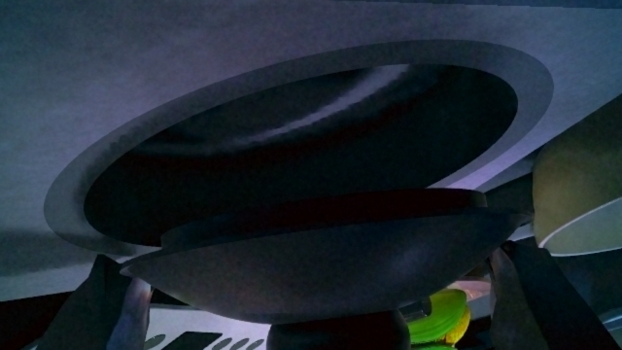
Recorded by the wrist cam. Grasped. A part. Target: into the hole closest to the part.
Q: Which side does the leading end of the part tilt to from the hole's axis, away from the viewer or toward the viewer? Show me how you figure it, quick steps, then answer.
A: If it were straight, the part would be seen about 75° from end-on
It's seen about 83° from end-on
Its rear end leans 83 - 75 = 8° away from the viewer, so its leading end points toward the viewer
Answer: Toward
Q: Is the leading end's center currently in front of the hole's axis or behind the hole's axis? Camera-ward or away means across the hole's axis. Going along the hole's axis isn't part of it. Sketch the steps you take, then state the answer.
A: Leading end at (323, 221), hole at (306, 175)
Gap along the axis ≈ 6.2 mm
Pushed straight in, it lands at (312, 182)
Its miss has a component of 8.4 px away from the viewer
Scale that way ≈ 2.1 px/mm
Offset = 8.4 / 2.1 = 4.0 mm
Answer: Behind
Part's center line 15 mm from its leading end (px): (336, 324)
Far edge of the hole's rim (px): (320, 226)
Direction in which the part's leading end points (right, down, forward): [-0.13, -0.98, 0.18]
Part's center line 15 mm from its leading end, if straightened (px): (350, 320)
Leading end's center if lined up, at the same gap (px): (317, 215)
